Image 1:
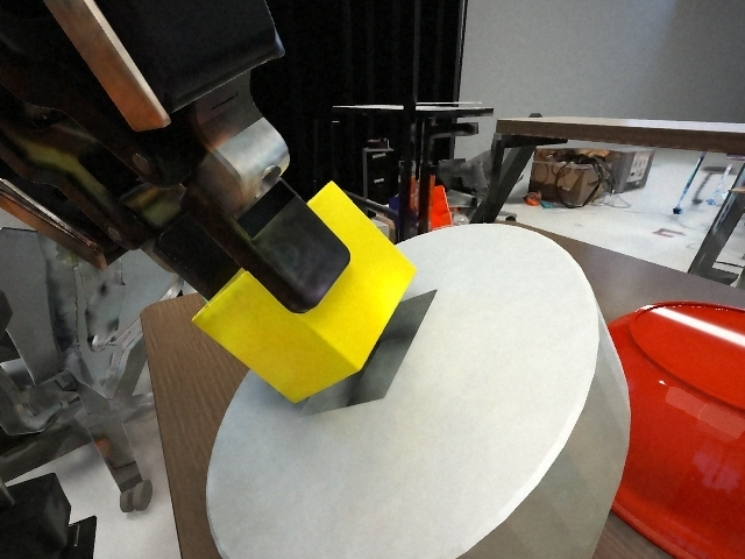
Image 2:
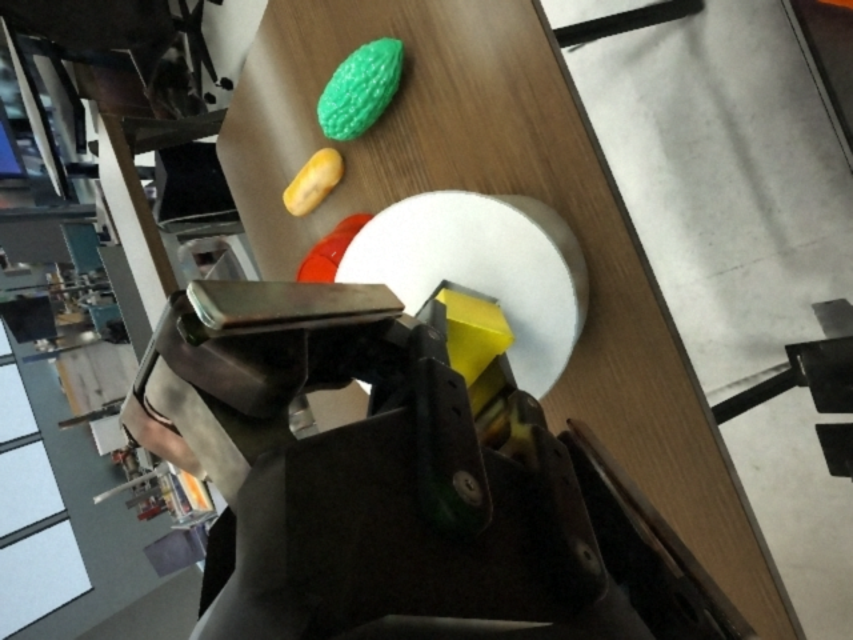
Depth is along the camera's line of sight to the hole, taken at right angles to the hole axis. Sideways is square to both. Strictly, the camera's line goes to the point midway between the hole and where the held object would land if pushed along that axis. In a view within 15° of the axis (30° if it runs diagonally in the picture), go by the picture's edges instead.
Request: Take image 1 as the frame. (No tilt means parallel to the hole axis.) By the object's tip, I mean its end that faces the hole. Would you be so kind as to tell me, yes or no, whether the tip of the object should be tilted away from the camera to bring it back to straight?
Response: Yes
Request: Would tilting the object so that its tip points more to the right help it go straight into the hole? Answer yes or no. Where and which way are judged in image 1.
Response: no
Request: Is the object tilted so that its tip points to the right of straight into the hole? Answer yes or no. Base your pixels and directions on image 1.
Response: yes
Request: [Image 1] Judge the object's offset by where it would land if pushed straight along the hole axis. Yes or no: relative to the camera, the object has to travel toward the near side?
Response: Yes
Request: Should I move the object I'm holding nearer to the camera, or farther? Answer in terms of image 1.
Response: I should move it nearer.
